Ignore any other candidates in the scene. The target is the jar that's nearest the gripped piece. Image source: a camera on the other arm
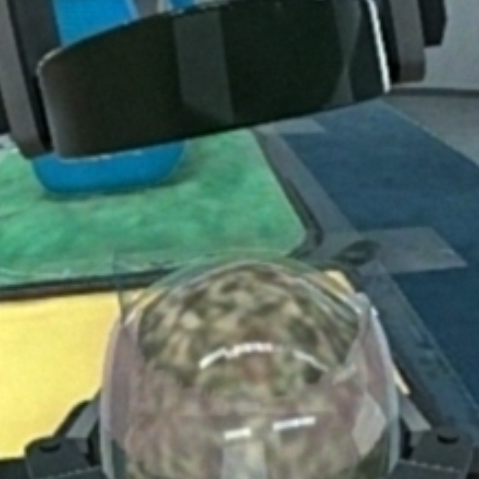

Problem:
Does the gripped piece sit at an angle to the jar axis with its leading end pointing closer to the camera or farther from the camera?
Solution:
Closer
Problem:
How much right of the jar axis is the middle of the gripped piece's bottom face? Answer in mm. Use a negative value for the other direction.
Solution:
-4
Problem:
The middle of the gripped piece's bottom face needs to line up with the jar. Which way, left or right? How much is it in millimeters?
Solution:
4 mm right
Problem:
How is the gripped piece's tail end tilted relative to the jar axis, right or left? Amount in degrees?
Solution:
10° left
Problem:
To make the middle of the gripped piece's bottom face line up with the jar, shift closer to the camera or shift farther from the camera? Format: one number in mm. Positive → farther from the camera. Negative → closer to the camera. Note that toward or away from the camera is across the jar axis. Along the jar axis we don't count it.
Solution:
2
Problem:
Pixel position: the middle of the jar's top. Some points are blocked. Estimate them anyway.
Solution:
(246, 285)
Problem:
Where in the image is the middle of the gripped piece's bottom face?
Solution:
(222, 118)
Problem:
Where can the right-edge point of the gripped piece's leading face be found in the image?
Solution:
(382, 91)
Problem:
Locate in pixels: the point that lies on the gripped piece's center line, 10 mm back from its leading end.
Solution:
(212, 69)
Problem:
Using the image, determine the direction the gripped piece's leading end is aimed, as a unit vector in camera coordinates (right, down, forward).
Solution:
[0.18, 0.92, 0.35]
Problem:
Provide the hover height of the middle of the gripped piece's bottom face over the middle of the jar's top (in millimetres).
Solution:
41
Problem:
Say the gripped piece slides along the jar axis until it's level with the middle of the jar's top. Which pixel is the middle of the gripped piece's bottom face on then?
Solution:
(227, 291)
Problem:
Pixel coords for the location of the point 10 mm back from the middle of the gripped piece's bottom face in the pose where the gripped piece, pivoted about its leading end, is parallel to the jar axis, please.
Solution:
(221, 68)
